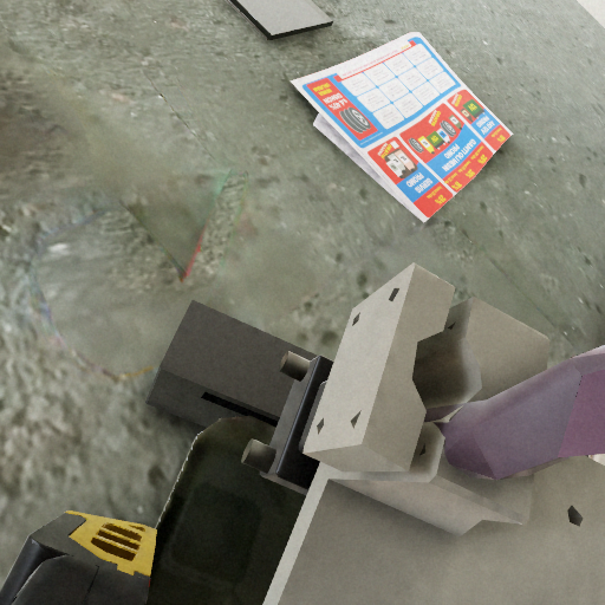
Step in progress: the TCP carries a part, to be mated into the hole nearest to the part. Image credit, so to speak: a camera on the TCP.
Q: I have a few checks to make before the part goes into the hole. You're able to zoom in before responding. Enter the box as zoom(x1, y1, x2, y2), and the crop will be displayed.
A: zoom(100, 245, 460, 605)
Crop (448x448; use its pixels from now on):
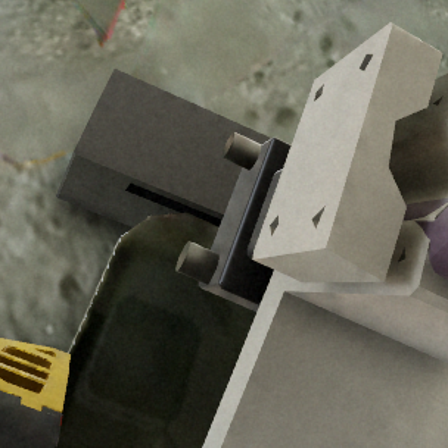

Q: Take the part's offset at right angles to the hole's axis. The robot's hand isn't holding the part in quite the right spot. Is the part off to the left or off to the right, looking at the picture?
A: It's off to the right.

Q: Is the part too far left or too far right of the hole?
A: right

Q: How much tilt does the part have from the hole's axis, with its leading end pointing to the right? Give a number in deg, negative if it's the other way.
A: 1

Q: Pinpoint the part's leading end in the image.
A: (217, 228)

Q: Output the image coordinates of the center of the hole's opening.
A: (203, 217)

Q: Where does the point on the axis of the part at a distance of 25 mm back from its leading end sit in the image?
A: (193, 305)

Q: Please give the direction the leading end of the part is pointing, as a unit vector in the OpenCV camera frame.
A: [0.26, -0.78, 0.57]

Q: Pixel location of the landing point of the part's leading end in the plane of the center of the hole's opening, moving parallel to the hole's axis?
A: (219, 222)

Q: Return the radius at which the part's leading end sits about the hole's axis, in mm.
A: 5.4
